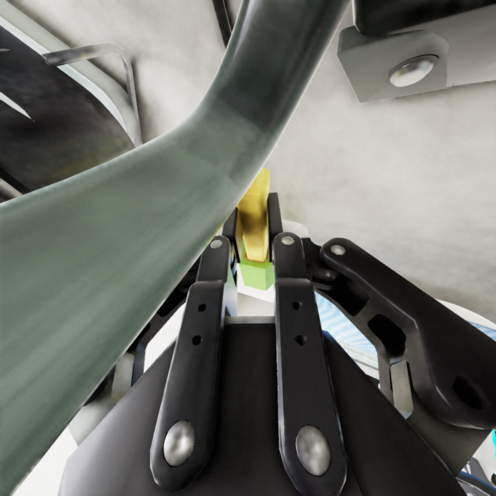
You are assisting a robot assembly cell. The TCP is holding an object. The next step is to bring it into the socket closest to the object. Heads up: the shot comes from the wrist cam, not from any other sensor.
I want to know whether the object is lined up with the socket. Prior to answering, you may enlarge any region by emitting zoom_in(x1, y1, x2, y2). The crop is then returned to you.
zoom_in(140, 150, 310, 320)
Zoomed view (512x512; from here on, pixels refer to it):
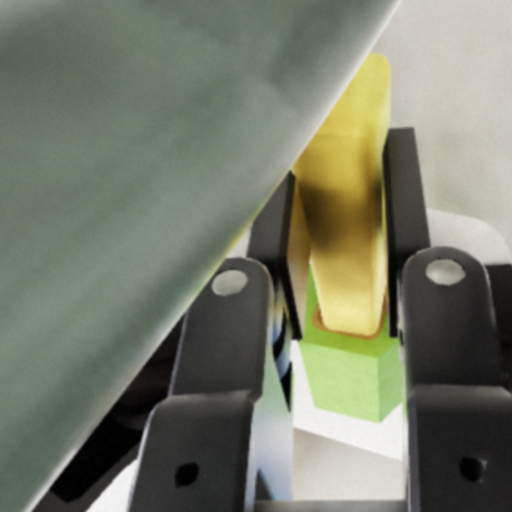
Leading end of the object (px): [356, 301]
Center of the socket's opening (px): [355, 295]
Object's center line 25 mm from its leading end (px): [351, 251]
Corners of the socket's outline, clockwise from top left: [338, 259], [395, 268], [375, 335], [313, 323]
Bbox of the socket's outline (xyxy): [313, 259, 395, 335]
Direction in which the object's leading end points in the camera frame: [0.09, 0.51, 0.86]
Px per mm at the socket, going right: 3.4
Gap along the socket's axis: 1.2 mm
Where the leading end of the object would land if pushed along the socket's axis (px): [356, 303]
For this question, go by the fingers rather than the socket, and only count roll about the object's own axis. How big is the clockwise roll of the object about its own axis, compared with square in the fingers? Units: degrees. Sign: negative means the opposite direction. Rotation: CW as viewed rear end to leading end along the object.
11
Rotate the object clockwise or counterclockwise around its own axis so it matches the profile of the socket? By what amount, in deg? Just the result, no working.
5° clockwise
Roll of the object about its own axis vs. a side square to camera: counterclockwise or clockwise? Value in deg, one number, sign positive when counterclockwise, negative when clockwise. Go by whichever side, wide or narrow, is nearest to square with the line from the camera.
-14
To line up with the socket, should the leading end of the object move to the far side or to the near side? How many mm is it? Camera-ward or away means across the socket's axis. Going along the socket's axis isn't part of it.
3.1 mm to the far side
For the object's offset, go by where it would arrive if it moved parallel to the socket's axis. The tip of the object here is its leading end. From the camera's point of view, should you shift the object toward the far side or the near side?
The far side
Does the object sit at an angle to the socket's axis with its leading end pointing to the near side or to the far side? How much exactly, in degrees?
7° to the far side
